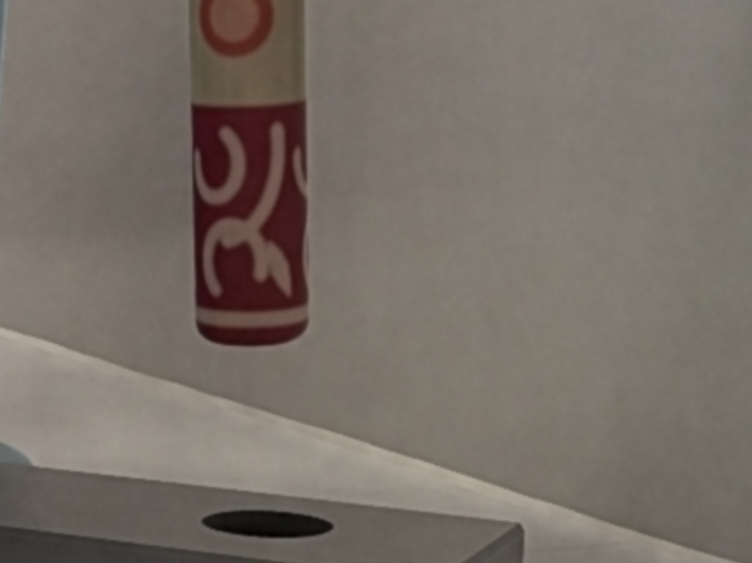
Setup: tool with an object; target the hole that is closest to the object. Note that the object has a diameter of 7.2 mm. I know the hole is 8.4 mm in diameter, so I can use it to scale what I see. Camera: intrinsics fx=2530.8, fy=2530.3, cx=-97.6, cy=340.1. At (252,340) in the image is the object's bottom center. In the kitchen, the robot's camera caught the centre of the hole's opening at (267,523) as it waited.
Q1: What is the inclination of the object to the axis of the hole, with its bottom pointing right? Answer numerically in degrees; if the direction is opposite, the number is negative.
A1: 3
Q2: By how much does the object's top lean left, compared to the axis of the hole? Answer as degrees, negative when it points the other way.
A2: 3
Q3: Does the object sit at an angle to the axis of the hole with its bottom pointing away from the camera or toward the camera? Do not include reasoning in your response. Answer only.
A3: away
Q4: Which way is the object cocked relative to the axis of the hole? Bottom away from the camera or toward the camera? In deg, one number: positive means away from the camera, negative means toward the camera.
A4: 3
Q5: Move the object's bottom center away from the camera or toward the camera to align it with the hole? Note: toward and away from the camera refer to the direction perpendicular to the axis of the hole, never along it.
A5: toward
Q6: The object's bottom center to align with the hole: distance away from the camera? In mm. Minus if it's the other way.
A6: -1.0
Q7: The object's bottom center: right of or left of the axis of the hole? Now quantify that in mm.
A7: 1.4 mm left
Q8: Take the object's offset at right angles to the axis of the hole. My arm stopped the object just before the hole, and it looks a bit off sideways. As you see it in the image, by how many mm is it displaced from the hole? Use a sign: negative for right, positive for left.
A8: +1.4 mm
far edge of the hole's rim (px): (267,510)
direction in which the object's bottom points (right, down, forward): [0.04, 0.98, 0.18]
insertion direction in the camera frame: [-0.02, 0.99, 0.14]
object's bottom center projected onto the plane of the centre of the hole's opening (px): (246,519)
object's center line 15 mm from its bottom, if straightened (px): (261,107)
